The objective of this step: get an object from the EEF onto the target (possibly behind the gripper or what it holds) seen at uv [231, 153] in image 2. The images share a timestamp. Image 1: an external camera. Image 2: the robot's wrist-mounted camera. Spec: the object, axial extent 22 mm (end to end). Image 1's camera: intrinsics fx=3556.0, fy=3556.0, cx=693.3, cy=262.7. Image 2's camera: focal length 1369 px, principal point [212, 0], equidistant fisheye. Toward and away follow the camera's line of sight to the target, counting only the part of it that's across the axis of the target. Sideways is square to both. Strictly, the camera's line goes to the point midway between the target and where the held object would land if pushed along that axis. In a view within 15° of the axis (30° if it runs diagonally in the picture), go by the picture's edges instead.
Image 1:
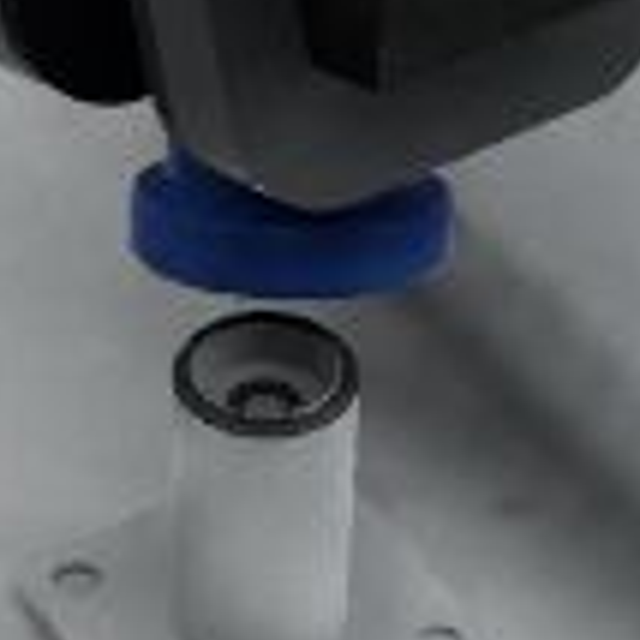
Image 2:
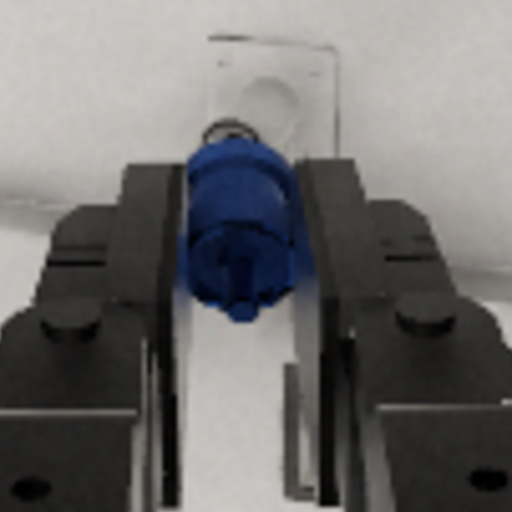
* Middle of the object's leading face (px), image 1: [291, 255]
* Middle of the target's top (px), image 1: [266, 367]
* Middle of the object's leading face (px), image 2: [236, 187]
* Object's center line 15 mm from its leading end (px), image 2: [238, 268]
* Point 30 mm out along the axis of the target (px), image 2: [135, 265]
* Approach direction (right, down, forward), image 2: [0.34, -0.28, 0.90]
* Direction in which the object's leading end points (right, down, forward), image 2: [-0.01, -0.48, 0.88]
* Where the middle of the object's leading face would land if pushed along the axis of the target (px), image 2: [247, 173]
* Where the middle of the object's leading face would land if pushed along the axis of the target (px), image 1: [288, 325]
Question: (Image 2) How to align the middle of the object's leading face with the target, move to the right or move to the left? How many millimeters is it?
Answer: 3.0 mm left
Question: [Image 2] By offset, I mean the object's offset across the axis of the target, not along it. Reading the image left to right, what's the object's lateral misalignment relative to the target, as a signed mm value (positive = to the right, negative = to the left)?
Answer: +3.0 mm
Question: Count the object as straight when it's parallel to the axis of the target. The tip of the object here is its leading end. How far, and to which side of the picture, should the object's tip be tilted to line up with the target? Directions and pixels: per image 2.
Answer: 23° to the right
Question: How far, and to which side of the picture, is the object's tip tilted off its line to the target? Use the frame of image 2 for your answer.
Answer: 23° to the left
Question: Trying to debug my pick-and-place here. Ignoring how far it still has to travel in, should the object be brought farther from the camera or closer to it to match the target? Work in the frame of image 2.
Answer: Closer
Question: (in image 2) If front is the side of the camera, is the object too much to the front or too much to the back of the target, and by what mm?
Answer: Too much to the back, 0.8 mm.
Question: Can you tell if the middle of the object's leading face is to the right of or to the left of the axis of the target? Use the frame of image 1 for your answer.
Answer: Right
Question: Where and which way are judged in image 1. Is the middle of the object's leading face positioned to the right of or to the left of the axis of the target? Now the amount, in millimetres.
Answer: 0.9 mm right
